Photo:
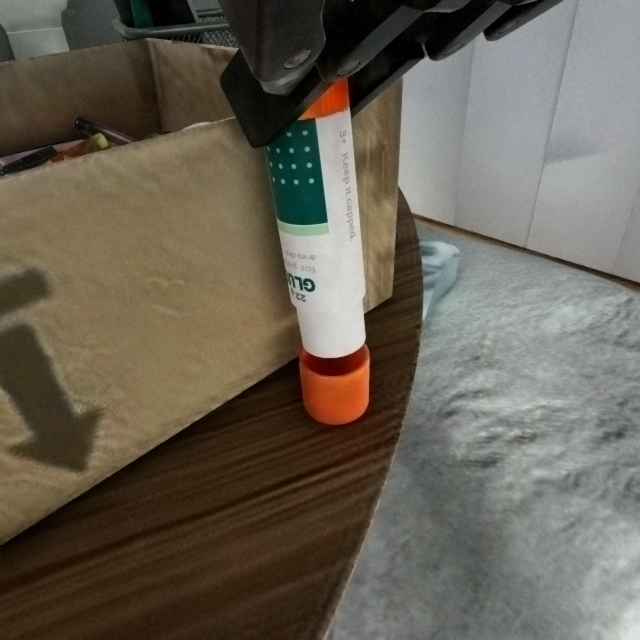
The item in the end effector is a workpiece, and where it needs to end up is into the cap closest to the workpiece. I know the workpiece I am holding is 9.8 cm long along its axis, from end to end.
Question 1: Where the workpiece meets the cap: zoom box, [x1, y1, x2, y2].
[180, 100, 520, 440]
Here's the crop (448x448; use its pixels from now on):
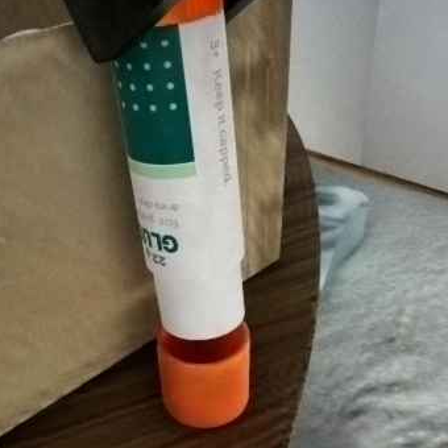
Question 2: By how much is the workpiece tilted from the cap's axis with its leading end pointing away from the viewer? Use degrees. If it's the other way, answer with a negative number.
-5
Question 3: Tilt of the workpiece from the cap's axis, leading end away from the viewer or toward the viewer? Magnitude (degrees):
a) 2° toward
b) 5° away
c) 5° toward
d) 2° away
c
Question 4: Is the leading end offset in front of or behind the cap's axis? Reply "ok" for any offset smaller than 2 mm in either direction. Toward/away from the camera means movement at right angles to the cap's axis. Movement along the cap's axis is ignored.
behind
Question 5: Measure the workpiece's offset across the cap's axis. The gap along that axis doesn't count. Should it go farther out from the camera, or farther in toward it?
Farther in toward the camera, 3 mm.
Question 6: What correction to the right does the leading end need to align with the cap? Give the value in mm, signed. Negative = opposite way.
0
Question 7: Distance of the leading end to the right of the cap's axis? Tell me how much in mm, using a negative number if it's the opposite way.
0
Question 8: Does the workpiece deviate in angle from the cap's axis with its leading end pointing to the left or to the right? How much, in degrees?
4° right
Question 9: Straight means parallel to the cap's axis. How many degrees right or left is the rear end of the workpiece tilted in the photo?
4° left.
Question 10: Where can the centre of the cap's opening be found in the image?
(202, 334)
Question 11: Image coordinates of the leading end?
(202, 315)
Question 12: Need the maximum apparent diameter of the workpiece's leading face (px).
83
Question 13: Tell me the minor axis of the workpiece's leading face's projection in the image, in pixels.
46
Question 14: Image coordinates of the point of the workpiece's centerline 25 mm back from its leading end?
(192, 236)
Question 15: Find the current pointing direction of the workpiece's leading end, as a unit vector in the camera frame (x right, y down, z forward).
[0.12, 0.84, 0.52]
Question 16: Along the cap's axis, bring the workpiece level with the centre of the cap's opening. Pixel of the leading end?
(203, 327)
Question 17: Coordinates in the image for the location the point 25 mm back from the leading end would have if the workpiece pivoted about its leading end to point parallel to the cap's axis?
(199, 239)
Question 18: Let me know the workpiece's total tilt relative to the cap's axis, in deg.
6
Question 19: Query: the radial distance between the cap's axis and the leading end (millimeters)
3
